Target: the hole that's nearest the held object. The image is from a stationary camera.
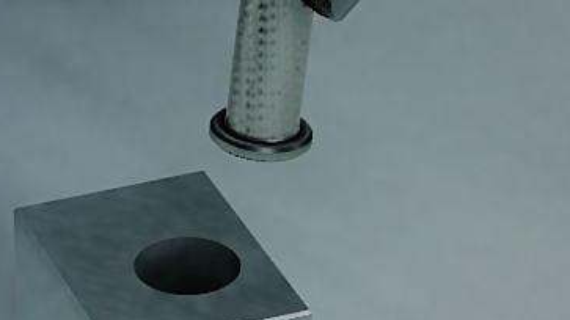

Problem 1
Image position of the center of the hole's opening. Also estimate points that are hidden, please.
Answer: (187, 265)

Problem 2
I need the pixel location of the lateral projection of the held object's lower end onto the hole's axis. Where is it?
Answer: (187, 145)

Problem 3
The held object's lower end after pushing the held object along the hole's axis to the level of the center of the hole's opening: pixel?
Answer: (258, 259)

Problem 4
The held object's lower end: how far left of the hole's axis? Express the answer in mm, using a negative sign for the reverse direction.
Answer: -10.5

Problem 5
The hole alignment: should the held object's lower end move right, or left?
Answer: Left

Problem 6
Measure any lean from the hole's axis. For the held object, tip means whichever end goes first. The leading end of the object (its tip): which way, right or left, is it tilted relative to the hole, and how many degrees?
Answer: Left, 6°

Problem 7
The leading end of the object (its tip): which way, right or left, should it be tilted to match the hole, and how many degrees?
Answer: Right, 6°

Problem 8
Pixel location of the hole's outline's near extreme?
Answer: (186, 295)

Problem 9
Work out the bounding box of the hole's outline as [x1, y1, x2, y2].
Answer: [134, 237, 240, 294]

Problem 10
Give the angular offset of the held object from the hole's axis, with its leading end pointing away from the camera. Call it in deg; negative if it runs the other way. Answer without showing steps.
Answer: -4

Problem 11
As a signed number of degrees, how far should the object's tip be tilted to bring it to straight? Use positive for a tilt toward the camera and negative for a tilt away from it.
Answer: -4°

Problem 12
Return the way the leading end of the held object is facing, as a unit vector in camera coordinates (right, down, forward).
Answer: [-0.10, 0.86, 0.50]

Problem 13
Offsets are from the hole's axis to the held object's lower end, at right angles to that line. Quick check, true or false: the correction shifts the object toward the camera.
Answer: True

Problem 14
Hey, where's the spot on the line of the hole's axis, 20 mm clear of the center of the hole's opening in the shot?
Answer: (187, 149)

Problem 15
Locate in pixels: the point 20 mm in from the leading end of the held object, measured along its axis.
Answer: (276, 13)

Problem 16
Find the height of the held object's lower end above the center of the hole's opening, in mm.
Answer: 20.7 mm

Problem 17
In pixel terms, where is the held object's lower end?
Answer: (260, 138)

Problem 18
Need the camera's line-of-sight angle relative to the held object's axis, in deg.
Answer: 63°
